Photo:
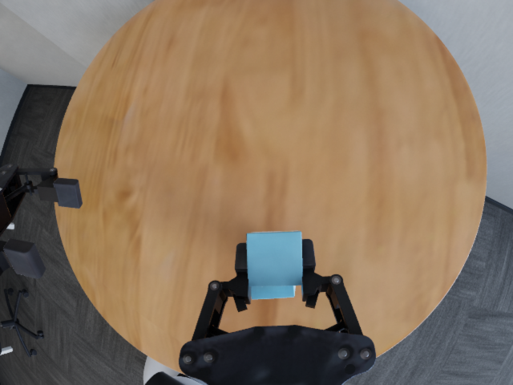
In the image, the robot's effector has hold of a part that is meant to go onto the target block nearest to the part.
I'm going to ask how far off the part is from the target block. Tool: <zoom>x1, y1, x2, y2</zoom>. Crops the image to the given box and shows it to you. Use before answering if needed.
<zoom>180, 140, 360, 320</zoom>
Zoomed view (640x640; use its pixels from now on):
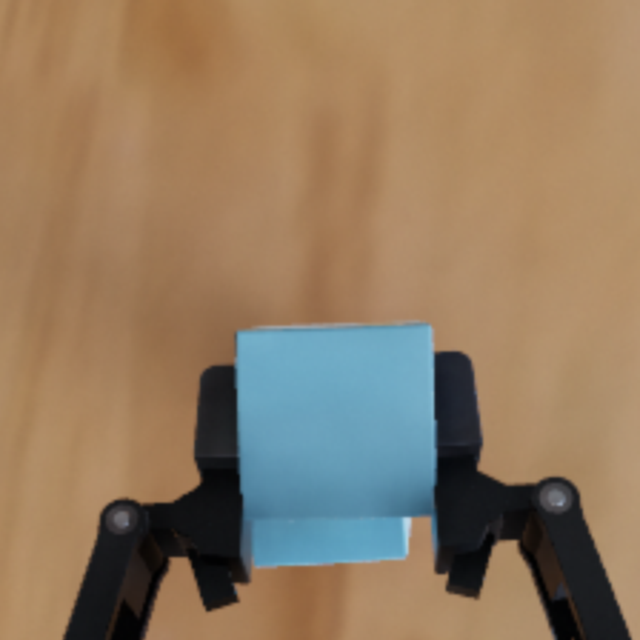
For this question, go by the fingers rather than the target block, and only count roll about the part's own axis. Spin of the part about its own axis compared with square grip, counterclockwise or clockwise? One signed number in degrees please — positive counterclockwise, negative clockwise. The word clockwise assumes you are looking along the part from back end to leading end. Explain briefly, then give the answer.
Across its leading end, its midline runs from [260, 405] to [422, 400]
Square in the fingers, that would run from [260, 407] to [422, 398]
So it's rolled about 1° clockwise
Final answer: -1
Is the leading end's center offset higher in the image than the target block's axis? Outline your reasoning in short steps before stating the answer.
Leading end at [340, 403], target block at [322, 490]
Gap along the axis ≈ 3.8 mm
Pushed straight on, it lands at [342, 401]
Its miss has a component of 88.7 px up in the image
Scale that way ≈ 5.13 px/mm
Offset = 88.7 / 5.13 = 17.3 mm
Final answer: Yes
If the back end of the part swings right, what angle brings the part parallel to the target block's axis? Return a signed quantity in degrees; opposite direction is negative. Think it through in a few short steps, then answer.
Leading end at [340, 403]
30 mm back along its center line: [335, 425]
If it were straight, that would be at [322, 424]
The difference has a component of 13.4 px right
At about 6.57 px/mm, that's 13.4 / 6.57 = 2.0 mm
Its back end leans asin(2.0 / 30) = 4° that way, so its leading end points left
Final answer: -4
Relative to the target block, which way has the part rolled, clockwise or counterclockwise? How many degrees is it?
Clockwise, 4°
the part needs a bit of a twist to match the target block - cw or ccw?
ccw
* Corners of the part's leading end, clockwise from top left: [257, 326], [419, 320], [423, 479], [262, 484]
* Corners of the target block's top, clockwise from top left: [237, 418], [395, 405], [408, 559], [252, 568]
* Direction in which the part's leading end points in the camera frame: [0.10, 0.14, 0.99]
